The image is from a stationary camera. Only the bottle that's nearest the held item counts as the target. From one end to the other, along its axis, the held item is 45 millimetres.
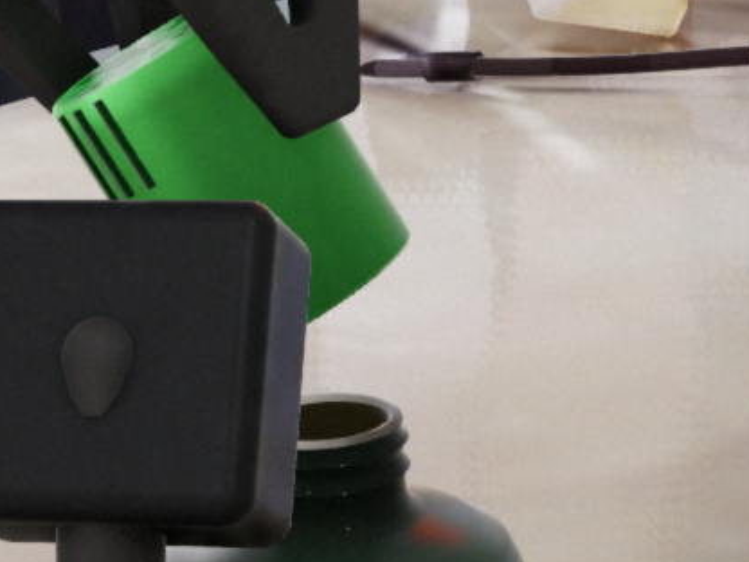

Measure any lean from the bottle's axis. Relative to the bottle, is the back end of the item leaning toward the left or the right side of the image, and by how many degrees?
Toward the left side, 27 degrees
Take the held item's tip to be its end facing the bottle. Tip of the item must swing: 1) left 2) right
1
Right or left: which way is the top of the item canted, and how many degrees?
Left, 27 degrees
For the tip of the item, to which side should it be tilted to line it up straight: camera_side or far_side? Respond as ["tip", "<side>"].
["tip", "far_side"]
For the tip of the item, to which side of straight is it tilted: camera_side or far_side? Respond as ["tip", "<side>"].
["tip", "camera_side"]
